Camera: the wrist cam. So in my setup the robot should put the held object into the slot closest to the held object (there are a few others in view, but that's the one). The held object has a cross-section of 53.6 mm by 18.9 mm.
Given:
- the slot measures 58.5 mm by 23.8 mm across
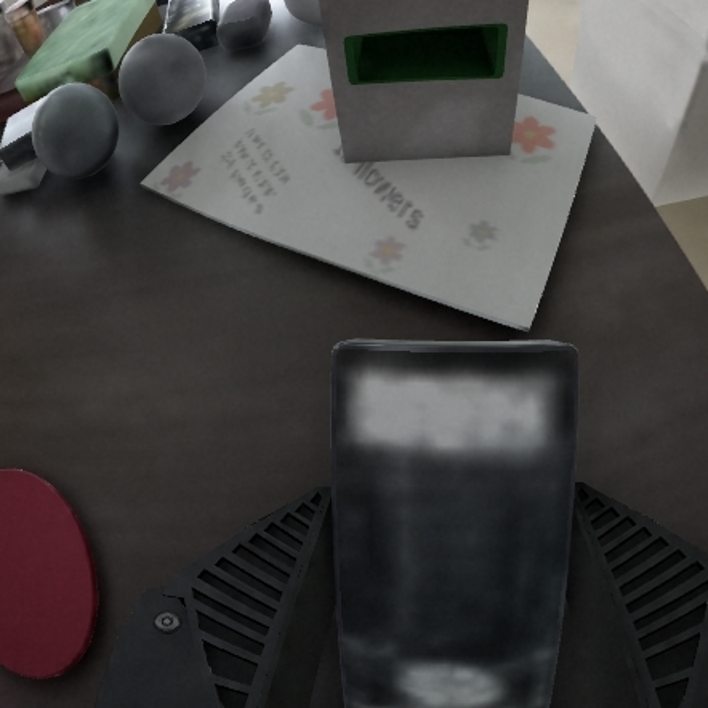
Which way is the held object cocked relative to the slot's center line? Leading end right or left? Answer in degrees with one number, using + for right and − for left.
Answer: 6

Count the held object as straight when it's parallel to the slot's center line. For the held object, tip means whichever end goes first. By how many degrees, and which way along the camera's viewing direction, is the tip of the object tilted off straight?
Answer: 29° toward the camera

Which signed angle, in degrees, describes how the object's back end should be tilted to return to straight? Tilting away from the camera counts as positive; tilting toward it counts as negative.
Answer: -29°

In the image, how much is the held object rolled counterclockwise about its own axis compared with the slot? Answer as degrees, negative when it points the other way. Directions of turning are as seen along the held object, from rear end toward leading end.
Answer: 1
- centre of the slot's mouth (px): [426, 53]
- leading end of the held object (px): [454, 342]
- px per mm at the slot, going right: 2.5
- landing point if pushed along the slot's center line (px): [425, 53]
